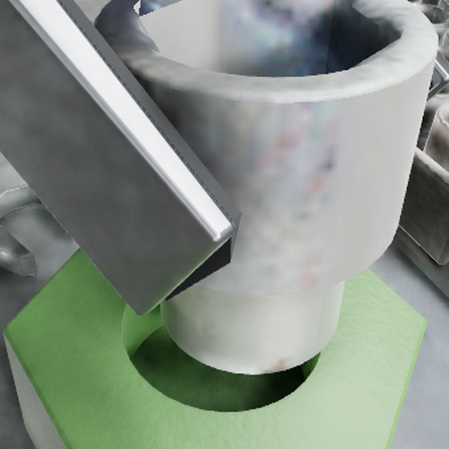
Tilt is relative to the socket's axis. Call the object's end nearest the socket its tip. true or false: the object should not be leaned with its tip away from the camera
false
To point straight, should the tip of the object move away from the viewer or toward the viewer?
away
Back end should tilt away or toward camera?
toward
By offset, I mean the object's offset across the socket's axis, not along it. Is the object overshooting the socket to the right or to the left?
right
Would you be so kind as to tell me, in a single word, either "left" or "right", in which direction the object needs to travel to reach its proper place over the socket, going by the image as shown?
left
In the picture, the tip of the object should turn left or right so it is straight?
left
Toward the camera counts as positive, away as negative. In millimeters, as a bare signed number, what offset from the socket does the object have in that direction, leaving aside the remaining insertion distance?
-3.8
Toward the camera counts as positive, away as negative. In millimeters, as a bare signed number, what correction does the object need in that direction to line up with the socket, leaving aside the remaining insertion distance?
3.8
